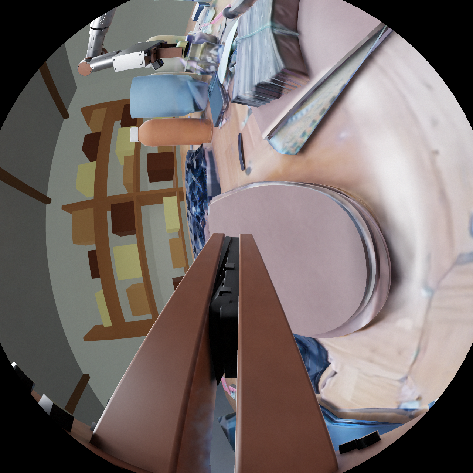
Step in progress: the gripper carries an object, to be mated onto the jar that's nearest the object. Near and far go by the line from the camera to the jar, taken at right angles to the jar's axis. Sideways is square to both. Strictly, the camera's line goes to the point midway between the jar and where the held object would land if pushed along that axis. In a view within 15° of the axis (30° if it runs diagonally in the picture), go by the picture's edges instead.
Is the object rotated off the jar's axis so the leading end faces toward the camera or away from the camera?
toward
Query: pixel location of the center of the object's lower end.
[186, 49]
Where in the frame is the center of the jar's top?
[190, 50]
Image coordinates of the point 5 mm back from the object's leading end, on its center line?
[184, 49]
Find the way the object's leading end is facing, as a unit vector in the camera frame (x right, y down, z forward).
[0.96, 0.11, 0.27]
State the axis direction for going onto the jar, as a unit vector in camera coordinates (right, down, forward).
[0.91, -0.13, 0.38]
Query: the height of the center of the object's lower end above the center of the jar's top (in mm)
7.3 mm
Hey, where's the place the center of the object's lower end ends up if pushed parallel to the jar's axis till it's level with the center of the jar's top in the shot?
[189, 50]
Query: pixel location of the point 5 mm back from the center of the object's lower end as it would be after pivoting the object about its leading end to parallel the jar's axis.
[184, 49]
